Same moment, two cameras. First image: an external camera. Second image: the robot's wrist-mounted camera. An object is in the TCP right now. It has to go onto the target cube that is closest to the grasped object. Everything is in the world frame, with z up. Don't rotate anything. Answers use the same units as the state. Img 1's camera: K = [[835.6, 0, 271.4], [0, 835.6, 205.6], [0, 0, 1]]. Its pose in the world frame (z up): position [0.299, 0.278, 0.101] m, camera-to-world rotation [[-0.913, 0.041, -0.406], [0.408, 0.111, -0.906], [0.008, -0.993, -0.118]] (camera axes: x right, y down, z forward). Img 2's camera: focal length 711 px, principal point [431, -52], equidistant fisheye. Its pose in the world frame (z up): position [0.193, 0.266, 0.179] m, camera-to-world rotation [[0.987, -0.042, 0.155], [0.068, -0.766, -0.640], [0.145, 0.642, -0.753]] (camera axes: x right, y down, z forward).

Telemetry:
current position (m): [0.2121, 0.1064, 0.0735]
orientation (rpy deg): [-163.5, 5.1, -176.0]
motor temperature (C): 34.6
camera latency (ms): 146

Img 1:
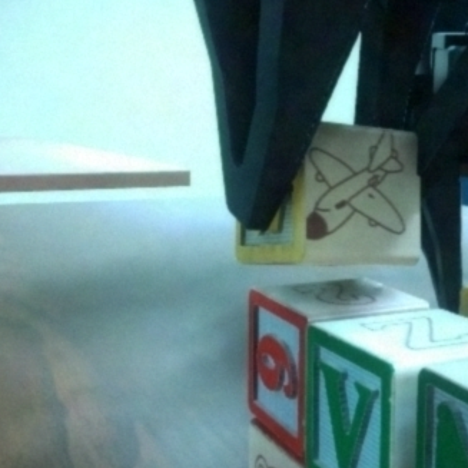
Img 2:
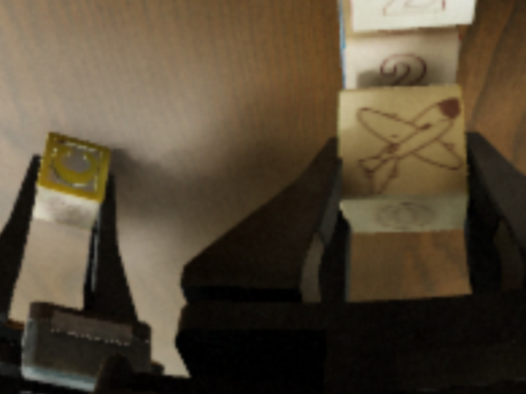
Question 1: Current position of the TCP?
[0.2121, 0.1064, 0.0735]
